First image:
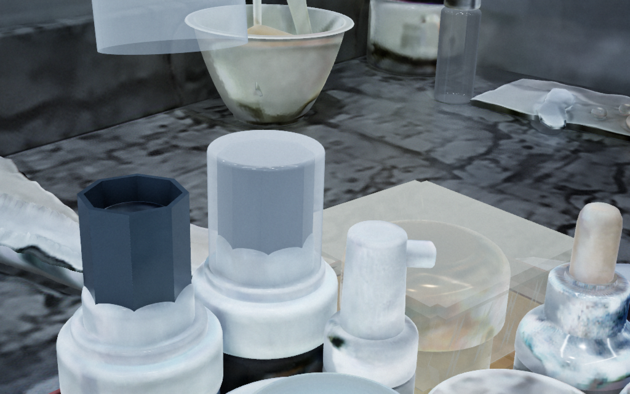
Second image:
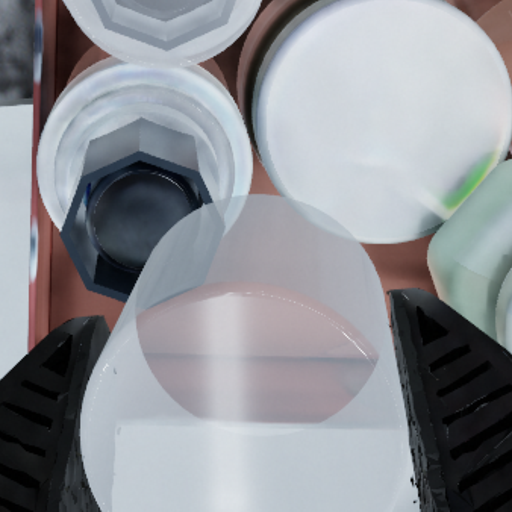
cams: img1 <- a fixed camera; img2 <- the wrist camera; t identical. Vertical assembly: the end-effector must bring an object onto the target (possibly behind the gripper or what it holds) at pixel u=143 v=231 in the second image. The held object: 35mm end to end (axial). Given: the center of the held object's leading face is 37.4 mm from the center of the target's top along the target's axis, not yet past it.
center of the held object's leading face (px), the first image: (173,46)
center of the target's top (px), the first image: (133,193)
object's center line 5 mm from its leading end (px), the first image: (171,21)
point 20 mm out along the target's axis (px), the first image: (129,111)
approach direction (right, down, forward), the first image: [-0.03, 0.92, 0.38]
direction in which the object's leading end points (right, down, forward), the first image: [0.05, 0.96, 0.26]
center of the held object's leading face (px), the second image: (259,316)
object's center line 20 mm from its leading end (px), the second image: (250,380)
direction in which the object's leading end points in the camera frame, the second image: [0.09, -0.13, 0.99]
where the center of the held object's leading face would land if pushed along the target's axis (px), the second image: (237,224)
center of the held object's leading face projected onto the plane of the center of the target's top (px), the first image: (178,209)
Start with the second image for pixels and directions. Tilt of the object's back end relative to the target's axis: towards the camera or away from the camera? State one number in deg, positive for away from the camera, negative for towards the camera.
-3.3
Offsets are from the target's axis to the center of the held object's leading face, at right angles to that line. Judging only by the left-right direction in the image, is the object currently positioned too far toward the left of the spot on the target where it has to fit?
No
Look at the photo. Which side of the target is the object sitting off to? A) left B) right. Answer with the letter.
B
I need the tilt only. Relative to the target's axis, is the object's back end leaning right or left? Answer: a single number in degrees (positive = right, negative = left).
-7.7
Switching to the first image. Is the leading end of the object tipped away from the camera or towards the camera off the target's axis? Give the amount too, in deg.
7.8° towards
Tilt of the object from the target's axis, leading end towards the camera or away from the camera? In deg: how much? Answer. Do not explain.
7.8° towards
